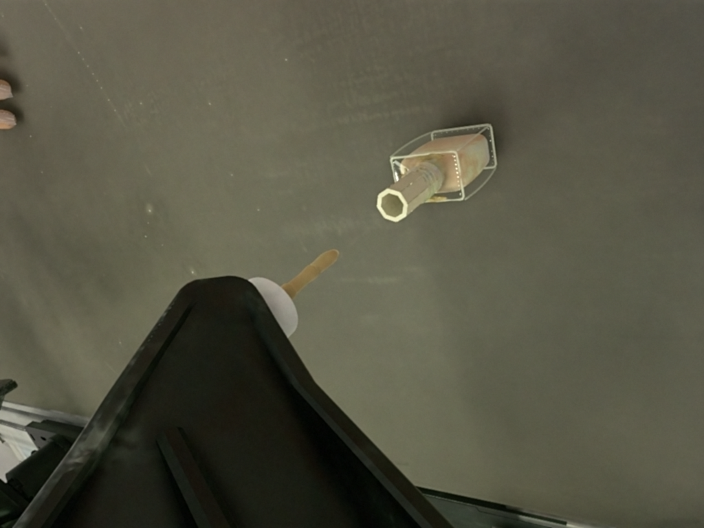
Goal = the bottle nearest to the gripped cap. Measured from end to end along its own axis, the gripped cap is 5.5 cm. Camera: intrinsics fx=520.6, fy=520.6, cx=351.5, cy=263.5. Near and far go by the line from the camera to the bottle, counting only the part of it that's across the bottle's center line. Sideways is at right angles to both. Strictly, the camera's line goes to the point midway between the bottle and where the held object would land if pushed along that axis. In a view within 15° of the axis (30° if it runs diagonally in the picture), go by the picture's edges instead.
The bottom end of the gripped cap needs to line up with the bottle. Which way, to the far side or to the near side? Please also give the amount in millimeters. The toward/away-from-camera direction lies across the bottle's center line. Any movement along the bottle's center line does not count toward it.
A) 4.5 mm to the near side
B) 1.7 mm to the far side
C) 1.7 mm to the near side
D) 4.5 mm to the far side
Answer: D
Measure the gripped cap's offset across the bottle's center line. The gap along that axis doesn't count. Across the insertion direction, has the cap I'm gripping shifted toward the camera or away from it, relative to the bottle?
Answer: It has shifted toward the camera.
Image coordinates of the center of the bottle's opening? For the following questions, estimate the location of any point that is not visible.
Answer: [392, 205]
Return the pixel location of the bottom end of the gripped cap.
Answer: [334, 252]
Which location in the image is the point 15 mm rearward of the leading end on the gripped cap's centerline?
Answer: [301, 280]
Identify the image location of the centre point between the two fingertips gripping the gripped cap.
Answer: [159, 330]
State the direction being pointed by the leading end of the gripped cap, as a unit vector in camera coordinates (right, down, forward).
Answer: [0.50, -0.46, 0.74]
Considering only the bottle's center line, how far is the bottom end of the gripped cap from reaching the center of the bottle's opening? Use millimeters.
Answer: 38.9 mm
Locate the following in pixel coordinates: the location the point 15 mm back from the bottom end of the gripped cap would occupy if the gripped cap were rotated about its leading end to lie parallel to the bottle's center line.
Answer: [300, 279]
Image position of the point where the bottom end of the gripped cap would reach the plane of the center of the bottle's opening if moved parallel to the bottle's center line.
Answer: [402, 198]
